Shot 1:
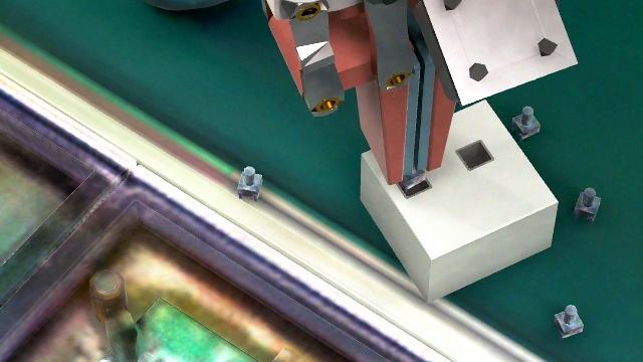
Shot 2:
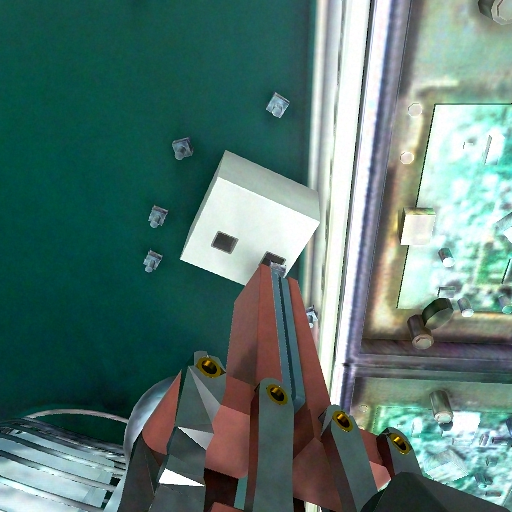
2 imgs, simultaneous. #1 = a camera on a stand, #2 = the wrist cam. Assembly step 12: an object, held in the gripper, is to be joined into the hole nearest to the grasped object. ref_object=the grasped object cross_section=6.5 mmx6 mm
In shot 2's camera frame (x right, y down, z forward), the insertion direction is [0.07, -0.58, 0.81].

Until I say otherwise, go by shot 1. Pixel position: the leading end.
(410, 180)
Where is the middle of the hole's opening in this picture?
(412, 182)
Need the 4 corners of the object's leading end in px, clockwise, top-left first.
(395, 179), (414, 169), (425, 181), (406, 192)
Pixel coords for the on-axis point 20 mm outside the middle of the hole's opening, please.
(415, 141)
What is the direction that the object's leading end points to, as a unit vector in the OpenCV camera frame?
[0.04, 0.59, 0.81]
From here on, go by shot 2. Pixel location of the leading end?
(275, 267)
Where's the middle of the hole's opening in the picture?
(272, 262)
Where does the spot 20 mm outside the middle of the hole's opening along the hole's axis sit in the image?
(269, 295)
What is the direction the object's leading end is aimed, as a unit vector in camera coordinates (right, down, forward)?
[0.08, -0.62, 0.78]
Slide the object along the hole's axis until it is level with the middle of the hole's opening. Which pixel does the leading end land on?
(276, 262)
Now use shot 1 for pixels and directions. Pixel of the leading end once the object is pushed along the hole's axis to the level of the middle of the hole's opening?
(410, 187)
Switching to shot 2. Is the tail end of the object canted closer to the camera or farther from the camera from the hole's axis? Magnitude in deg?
farther, 3.1°
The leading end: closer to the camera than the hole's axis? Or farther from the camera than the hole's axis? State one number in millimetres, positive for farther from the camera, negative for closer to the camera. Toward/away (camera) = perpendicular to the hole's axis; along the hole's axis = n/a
-0.3
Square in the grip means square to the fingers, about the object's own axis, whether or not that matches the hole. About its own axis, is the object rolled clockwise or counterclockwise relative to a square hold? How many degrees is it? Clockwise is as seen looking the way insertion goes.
counterclockwise, 11.0°
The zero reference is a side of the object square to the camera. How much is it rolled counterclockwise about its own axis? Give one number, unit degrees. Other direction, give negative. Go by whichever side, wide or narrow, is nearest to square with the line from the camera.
-17.6
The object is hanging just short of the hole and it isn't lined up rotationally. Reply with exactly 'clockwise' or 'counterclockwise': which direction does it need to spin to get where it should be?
clockwise
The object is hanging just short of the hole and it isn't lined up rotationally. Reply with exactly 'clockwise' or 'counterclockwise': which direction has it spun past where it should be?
counterclockwise
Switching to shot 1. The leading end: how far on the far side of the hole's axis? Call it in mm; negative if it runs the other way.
-1.5
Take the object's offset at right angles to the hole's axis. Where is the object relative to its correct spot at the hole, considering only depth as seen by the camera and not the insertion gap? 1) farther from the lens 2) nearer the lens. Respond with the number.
2
